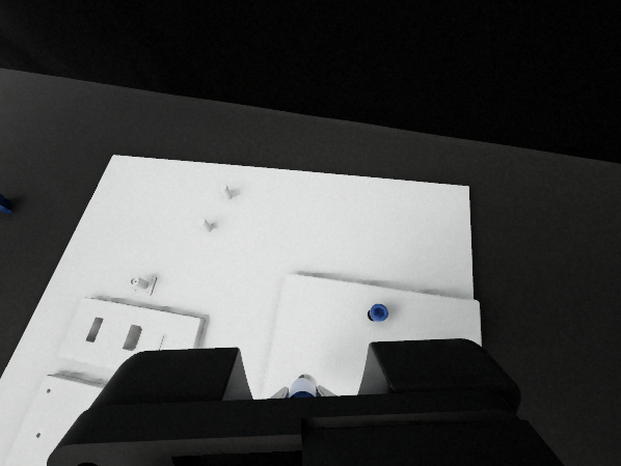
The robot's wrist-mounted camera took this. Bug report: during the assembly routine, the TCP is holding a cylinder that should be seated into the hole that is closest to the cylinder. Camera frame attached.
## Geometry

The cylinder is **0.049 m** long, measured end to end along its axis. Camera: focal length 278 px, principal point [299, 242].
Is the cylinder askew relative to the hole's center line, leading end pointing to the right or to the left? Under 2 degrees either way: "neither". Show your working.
Leading end at [302, 391]
10 mm back along its center line: [302, 394]
If it were straight, that would be at [301, 393]
The difference has a component of 1.6 px to the right
At about 1.69 px/mm, that's 1.6 / 1.69 = 0.9 mm
Its back end leans asin(0.9 / 10) = 5° that way, so its leading end points to the left
Answer: left

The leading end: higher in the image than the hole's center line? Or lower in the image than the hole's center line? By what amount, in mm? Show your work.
Leading end at [302, 391], hole at [305, 386]
Gap along the axis ≈ 30.5 mm
Pushed straight in, it lands at [306, 386]
Its miss has a component of 0.2 px toward the top of the picture
Scale that way ≈ 1.55 px/mm
Offset = 0.2 / 1.55 = 0.1 mm
Answer: 0.1 mm higher

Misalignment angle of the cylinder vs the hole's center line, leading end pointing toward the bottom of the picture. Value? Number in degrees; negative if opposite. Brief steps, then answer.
Leading end at [302, 391]
10 mm back along its center line: [302, 394]
If it were straight, that would be at [301, 393]
The difference has a component of 0.8 px toward the bottom of the picture
At about 1.92 px/mm, that's 0.8 / 1.92 = 0.4 mm
Its back end leans asin(0.4 / 10) = 2° that way, so its leading end points toward the top of the picture
Answer: -2
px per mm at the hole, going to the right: 1.4
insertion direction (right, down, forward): [0.10, 0.37, 0.92]
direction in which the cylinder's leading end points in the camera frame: [0.01, 0.33, 0.94]
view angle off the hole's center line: 7 degrees
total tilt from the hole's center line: 6 degrees
